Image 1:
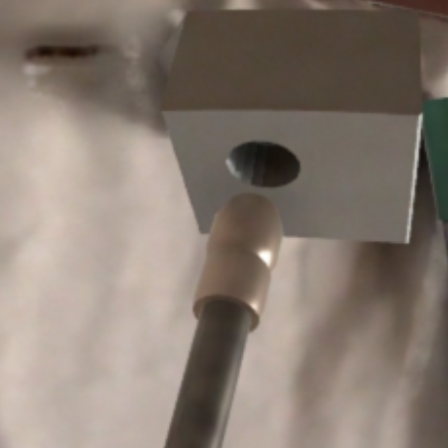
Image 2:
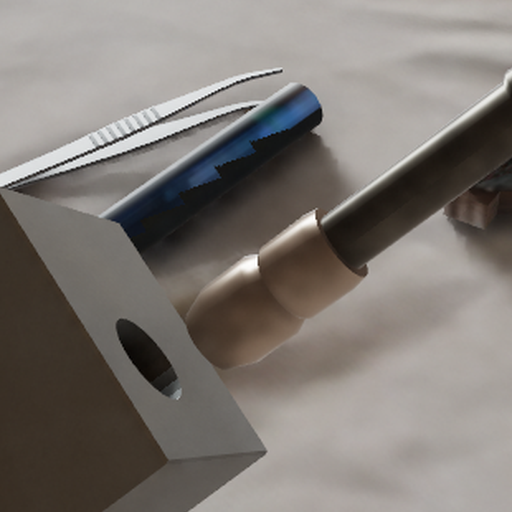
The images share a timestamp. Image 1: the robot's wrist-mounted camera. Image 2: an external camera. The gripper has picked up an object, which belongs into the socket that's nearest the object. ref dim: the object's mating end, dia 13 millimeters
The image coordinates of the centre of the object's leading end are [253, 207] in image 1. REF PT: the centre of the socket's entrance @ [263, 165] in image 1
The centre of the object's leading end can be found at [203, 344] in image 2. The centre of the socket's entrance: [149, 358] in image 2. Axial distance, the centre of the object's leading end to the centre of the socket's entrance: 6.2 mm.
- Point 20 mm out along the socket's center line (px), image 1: [250, 253]
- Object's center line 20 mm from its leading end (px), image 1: [232, 289]
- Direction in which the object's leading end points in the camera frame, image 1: [0.19, -0.87, 0.46]
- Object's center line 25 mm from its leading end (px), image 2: [337, 245]
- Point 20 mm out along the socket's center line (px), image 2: [260, 274]
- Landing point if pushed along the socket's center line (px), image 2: [170, 369]
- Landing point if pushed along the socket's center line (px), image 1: [257, 182]
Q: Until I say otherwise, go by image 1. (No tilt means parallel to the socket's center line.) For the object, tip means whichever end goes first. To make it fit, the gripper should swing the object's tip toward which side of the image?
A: Left
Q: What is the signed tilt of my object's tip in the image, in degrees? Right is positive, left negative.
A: 4°
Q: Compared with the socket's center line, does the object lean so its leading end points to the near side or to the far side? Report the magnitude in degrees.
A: 7 degrees to the far side
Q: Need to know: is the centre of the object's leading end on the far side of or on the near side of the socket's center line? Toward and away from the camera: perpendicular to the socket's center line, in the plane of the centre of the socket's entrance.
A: Far side
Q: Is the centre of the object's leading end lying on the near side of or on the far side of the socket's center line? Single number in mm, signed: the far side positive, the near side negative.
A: 5.5
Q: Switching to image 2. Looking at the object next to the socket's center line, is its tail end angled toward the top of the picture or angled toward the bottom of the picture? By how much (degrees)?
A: 0 degrees
